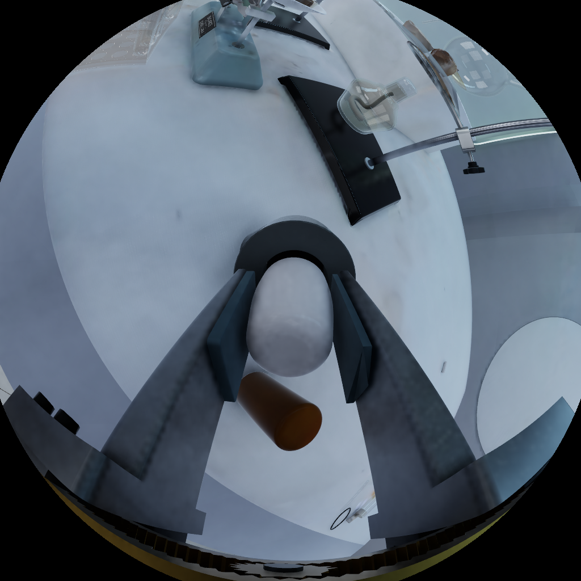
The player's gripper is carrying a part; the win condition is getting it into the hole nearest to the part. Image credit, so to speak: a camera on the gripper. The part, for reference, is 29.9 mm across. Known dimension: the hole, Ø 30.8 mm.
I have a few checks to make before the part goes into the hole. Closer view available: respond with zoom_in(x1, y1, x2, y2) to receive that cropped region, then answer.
zoom_in(210, 230, 390, 410)
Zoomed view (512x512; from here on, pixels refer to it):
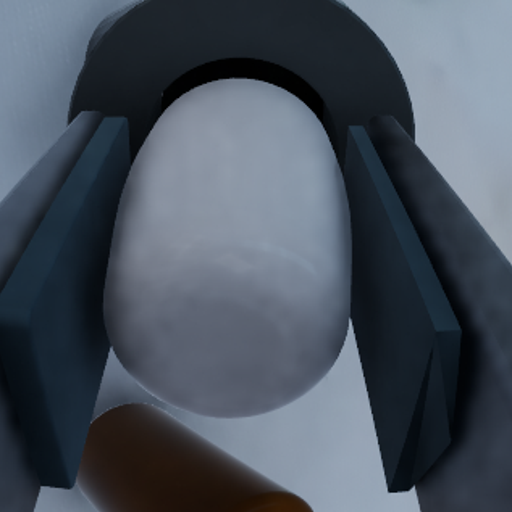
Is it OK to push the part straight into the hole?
No. Shift the part 2.2 mm nearer to the camera. Then push it straight in.
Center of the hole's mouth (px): (240, 154)
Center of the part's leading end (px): (238, 170)
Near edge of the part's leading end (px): (243, 77)
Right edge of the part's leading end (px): (333, 175)
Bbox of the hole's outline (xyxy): [142, 57, 338, 240]
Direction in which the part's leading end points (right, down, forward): [0.05, -0.37, 0.93]
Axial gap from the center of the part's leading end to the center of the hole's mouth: 1.2 mm
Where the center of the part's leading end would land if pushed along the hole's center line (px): (238, 167)
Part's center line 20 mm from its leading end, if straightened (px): (235, 233)
